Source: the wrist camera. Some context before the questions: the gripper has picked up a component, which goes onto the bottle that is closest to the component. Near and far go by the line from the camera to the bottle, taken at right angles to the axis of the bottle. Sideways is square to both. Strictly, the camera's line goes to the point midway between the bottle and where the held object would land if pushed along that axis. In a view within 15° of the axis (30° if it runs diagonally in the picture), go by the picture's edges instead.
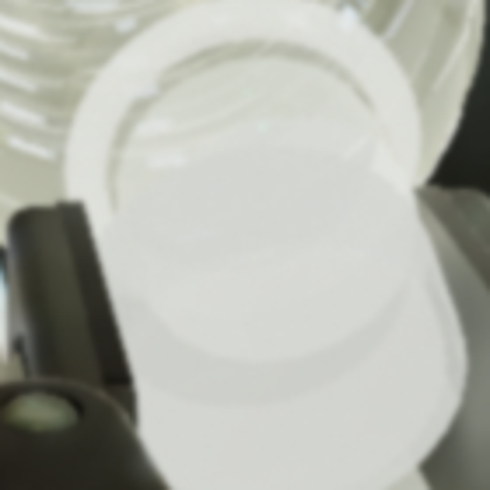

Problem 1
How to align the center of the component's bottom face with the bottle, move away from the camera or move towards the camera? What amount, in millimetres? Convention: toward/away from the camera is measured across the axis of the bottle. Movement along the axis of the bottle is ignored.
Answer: towards, 1.0 mm
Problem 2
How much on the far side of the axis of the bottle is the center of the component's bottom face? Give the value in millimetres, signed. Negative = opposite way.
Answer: 1.0
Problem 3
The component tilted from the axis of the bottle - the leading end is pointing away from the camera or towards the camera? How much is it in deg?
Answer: towards, 5 deg
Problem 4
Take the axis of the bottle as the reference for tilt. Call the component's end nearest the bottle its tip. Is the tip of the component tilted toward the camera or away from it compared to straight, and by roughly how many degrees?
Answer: Toward the camera, 5°
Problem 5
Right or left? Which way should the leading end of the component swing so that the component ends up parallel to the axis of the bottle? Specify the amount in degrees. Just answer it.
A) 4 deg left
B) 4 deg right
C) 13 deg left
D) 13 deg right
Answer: A
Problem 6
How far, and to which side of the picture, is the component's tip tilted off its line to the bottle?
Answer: 4° to the right
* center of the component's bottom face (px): (254, 290)
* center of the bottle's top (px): (277, 243)
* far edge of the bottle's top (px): (321, 352)
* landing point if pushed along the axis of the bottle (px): (244, 266)
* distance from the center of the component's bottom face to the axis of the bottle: 3.4 mm
